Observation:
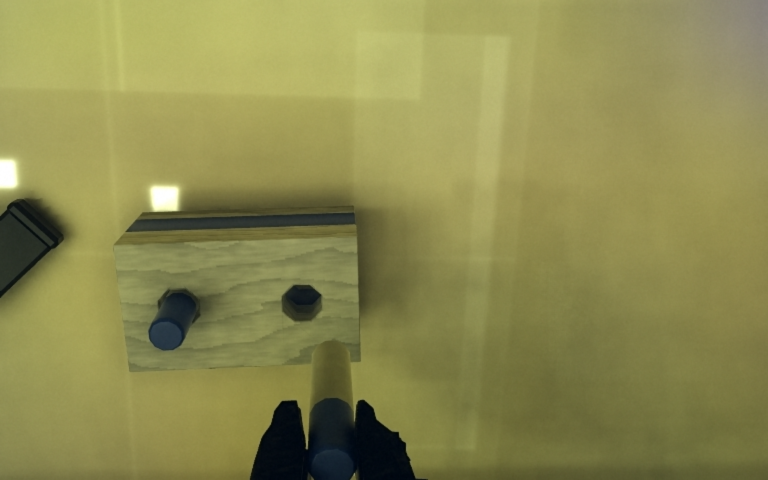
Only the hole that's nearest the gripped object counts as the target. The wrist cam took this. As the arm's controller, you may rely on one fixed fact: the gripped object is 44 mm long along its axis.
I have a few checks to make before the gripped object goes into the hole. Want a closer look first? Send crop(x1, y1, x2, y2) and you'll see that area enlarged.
crop(230, 260, 430, 460)
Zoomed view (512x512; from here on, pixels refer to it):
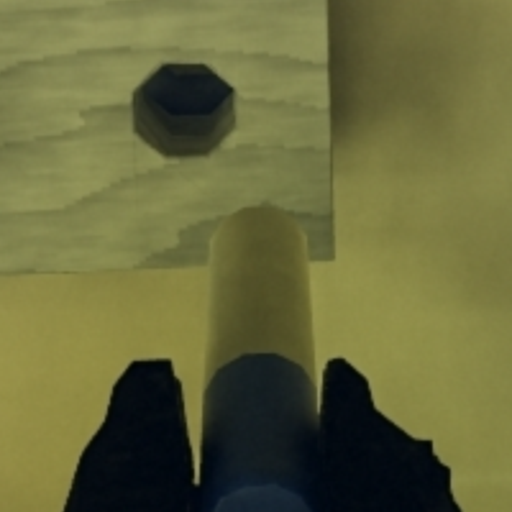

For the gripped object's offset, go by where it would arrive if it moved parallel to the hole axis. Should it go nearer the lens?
Yes

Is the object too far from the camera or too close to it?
Too far from the camera, by 1.6 mm.

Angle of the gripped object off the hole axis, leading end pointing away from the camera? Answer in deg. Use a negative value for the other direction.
1

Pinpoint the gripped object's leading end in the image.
[258, 249]

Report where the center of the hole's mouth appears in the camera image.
[185, 111]

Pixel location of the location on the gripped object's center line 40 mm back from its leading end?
[261, 500]

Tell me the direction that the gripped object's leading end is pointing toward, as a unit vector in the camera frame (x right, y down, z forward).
[-0.07, -0.29, 0.95]

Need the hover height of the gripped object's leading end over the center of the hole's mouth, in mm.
27.8 mm

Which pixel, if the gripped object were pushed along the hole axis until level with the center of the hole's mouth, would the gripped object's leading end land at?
[259, 128]
